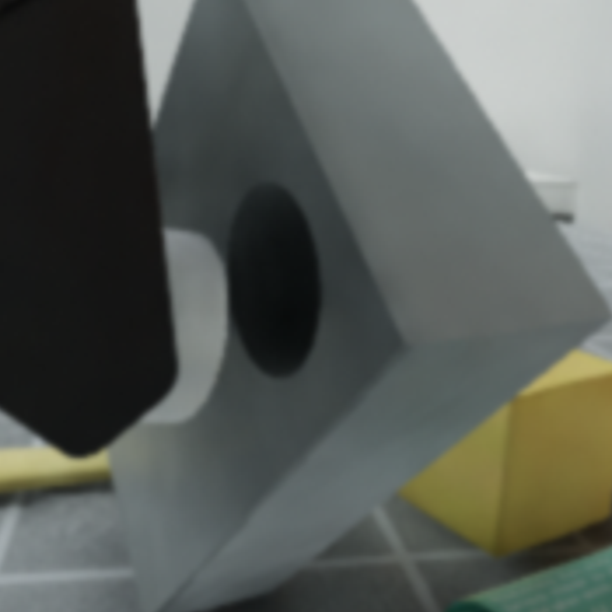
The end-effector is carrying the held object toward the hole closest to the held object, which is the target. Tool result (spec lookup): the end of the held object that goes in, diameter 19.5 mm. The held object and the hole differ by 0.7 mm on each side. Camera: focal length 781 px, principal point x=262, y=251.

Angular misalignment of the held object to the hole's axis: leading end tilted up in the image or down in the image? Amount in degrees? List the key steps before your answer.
Leading end at x=184, y=326
10 mm back along its center line: x=89, y=317
If it were straight, that would be at x=87, y=336
The difference has a component of 18.7 px up in the image
At about 10.42 px/mm, that's 18.7 / 10.42 = 1.8 mm
Its back end leans asin(1.8 / 10) = 10° that way, so its leading end points down in the image
Answer: down, 10 deg
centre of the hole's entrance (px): x=268, y=280
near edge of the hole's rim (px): x=319, y=272
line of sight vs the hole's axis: 63 deg
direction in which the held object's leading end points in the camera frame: [0.87, 0.13, 0.48]
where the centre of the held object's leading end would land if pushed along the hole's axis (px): x=262, y=317
